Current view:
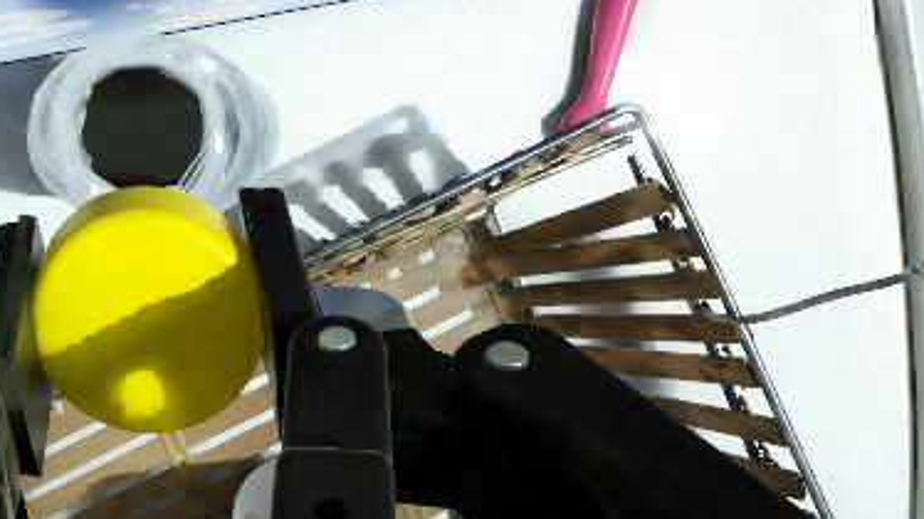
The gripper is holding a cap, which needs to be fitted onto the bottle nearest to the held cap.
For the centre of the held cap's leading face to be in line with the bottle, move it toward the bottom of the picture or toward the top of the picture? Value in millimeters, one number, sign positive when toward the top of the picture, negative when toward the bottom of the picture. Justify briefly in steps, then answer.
Leading end at [149, 293], bottle at [136, 128]
Gap along the axis ≈ 29.0 mm
Pushed straight on, it lands at [155, 266]
Its miss has a component of 138.2 px toward the bottom of the picture
Scale that way ≈ 5.27 px/mm
Offset = 138.2 / 5.27 = 26.2 mm
Answer: 26.2
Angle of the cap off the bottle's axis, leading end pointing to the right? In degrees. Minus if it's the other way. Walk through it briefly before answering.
Leading end at [149, 293]
10 mm back along its center line: [147, 313]
If it were straight, that would be at [146, 305]
The difference has a component of 0.7 px to the right
At about 6.59 px/mm, that's 0.7 / 6.59 = 0.1 mm
Its rear end leans asin(0.1 / 10) = 1° that way, so its leading end points to the left
Answer: -1
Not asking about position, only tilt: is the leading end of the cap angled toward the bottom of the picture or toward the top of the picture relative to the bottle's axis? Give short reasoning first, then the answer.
Leading end at [149, 293]
10 mm back along its center line: [147, 313]
If it were straight, that would be at [146, 305]
The difference has a component of 8.3 px toward the bottom of the picture
At about 6.5 px/mm, that's 8.3 / 6.5 = 1.3 mm
Its rear end leans asin(1.3 / 10) = 7° that way, so its leading end points toward the top of the picture
Answer: up
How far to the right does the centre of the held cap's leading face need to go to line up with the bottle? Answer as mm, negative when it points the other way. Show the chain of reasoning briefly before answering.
Leading end at [149, 293], bottle at [136, 128]
Gap along the axis ≈ 29.0 mm
Pushed straight on, it lands at [155, 266]
Its miss has a component of 18.8 px to the right
Scale that way ≈ 5.28 px/mm
Offset = 18.8 / 5.28 = 3.6 mm
Answer: -3.6
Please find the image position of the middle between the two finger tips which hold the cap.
[146, 255]
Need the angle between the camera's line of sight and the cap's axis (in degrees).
18 degrees
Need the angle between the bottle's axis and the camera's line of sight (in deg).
3 degrees
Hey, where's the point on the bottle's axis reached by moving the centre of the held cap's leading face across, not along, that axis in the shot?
[126, 130]
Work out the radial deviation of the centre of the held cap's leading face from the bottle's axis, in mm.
26.5 mm
